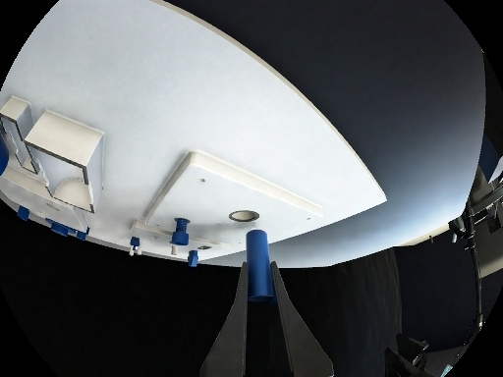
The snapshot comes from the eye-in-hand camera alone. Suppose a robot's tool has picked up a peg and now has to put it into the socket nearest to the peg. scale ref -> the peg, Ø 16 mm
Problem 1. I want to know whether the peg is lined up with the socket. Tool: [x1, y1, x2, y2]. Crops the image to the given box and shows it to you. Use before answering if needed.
[190, 170, 310, 290]
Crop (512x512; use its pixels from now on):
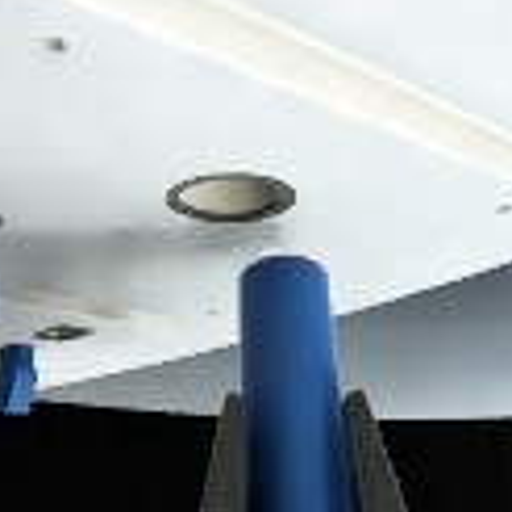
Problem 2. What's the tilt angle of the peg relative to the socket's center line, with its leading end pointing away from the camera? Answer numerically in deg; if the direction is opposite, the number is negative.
+18
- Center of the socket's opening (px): (231, 199)
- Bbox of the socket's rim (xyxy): [179, 179, 282, 217]
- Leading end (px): (283, 279)
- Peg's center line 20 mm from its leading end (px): (289, 380)
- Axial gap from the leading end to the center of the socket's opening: 10 mm
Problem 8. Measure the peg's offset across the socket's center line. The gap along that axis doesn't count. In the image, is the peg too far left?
No
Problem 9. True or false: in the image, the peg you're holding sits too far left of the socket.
False
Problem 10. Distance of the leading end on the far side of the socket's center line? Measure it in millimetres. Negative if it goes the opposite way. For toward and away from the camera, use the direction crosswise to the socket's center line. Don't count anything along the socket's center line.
+14
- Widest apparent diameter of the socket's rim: 103 px
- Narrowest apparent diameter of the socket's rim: 39 px
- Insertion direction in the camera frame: [-0.03, -0.86, 0.50]
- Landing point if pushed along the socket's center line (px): (281, 226)
